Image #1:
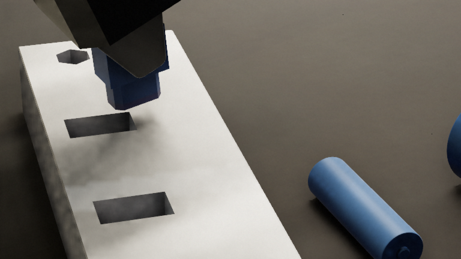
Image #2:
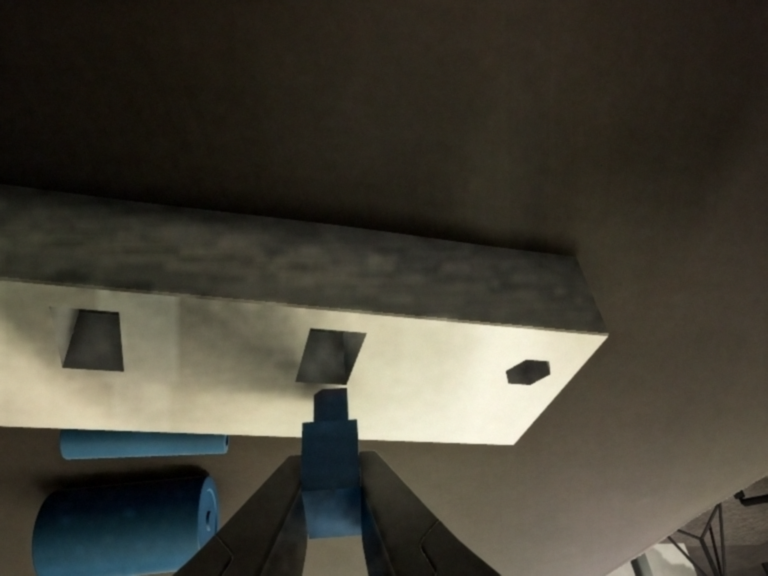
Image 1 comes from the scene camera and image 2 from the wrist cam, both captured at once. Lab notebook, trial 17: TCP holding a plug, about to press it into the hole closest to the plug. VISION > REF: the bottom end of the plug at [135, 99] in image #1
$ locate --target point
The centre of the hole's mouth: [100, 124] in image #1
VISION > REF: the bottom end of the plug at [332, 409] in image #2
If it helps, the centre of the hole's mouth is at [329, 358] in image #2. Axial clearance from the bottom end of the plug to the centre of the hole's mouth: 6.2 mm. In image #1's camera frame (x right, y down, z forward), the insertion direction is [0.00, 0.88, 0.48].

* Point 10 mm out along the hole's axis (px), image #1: [98, 97]
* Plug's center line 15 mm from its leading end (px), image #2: [332, 464]
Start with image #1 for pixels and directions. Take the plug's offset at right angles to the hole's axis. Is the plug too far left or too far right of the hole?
right
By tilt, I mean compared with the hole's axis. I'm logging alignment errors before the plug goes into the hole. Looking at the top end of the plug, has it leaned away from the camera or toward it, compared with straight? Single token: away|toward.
toward
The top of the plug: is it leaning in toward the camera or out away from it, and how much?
In toward the camera, 4 degrees
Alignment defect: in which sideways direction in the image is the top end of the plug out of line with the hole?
Left
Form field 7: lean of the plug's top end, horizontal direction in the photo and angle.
Left, 5°
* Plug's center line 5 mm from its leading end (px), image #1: [134, 85]
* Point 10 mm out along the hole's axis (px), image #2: [331, 395]
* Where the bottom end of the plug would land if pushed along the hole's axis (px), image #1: [136, 115]
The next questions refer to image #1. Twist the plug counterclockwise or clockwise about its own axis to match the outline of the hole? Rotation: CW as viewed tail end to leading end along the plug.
Clockwise
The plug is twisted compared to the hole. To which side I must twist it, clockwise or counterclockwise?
Clockwise
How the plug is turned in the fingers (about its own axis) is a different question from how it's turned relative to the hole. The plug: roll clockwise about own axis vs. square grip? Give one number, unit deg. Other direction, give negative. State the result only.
-1
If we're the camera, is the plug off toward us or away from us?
away from us
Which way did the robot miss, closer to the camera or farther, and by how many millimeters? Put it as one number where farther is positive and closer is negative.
+5.0 mm
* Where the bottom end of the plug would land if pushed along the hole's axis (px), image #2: [331, 387]
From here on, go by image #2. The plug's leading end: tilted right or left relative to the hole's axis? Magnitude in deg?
2° right
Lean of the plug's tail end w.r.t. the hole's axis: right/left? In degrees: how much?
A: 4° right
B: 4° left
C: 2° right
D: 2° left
D
